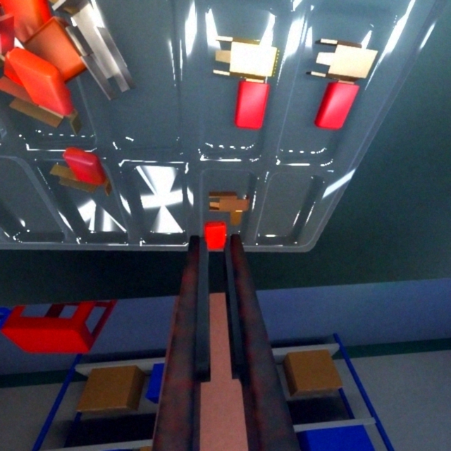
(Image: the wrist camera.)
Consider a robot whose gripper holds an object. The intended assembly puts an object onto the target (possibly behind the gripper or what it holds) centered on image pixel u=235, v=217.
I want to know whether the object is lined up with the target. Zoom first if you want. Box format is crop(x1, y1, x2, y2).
crop(180, 180, 280, 280)
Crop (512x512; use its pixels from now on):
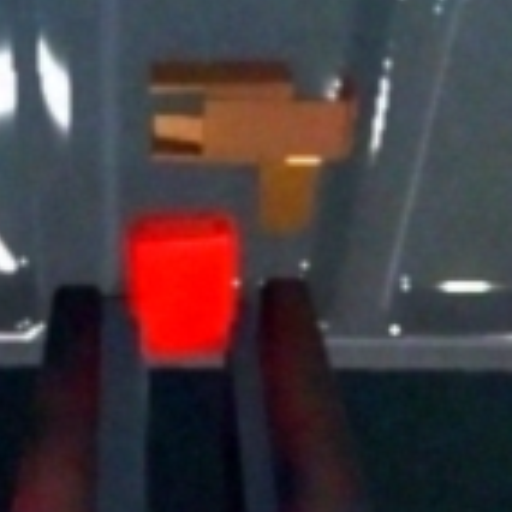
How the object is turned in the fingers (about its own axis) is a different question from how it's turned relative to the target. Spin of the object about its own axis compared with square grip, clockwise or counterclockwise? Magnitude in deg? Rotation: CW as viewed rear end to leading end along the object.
0°
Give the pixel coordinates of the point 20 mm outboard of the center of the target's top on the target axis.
[318, 378]
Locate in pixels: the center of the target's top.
[285, 195]
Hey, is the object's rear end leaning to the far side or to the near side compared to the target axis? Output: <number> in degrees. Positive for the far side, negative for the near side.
-7
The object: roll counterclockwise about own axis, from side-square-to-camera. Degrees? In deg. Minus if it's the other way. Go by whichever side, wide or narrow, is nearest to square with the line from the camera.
-2
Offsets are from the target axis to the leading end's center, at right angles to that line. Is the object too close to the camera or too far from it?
Too far
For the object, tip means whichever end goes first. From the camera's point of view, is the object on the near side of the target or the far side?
The far side.
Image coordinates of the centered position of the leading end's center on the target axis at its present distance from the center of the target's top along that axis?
[292, 234]
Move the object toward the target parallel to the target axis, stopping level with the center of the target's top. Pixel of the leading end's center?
[180, 231]
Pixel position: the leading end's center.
[181, 271]
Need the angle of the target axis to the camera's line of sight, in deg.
38°
